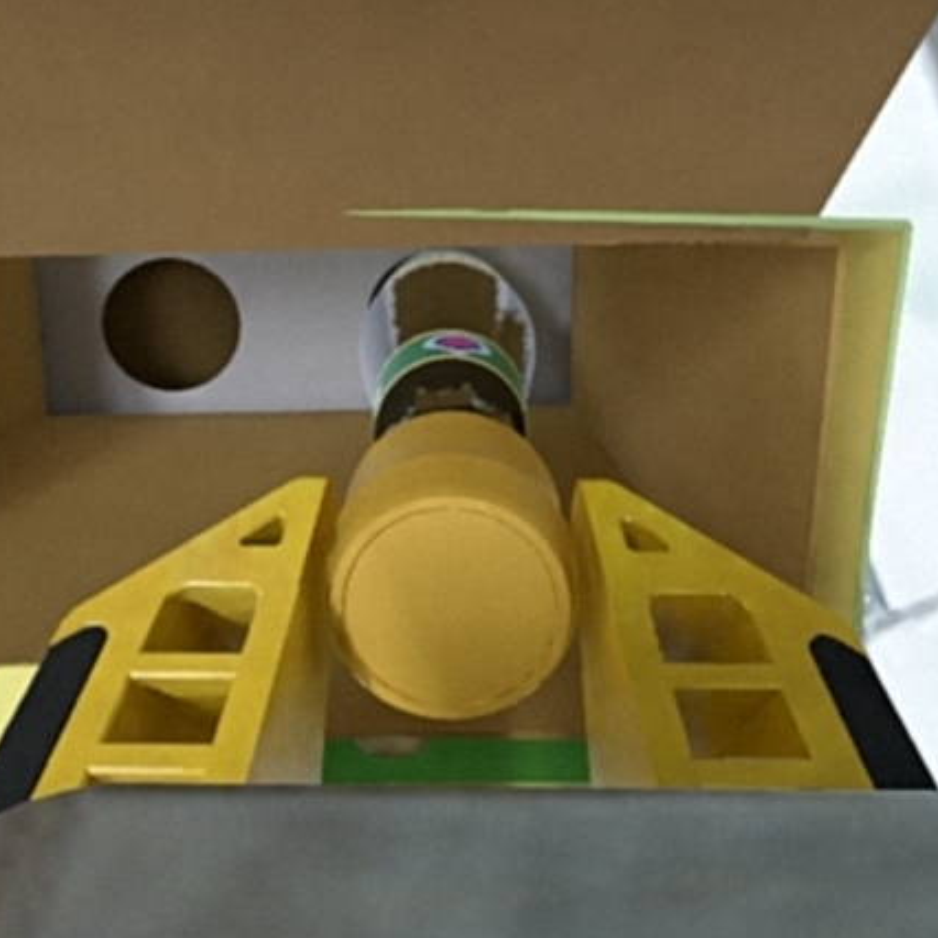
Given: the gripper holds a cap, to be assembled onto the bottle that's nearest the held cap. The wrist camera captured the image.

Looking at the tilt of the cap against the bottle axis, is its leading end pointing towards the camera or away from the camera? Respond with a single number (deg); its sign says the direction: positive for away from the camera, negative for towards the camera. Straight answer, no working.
-1

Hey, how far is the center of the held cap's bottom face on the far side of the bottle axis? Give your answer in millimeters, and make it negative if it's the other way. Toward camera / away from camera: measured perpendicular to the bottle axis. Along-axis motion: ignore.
-1.7

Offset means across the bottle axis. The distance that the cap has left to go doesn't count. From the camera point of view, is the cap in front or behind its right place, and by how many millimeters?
In front, 1.7 mm
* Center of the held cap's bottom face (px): (452, 512)
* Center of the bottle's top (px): (452, 473)
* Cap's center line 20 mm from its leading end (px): (450, 563)
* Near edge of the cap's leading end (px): (448, 410)
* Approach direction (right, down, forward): [0.01, -0.18, 0.98]
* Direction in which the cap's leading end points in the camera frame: [0.03, -0.19, 0.98]
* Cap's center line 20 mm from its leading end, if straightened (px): (453, 561)
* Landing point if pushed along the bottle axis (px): (450, 465)
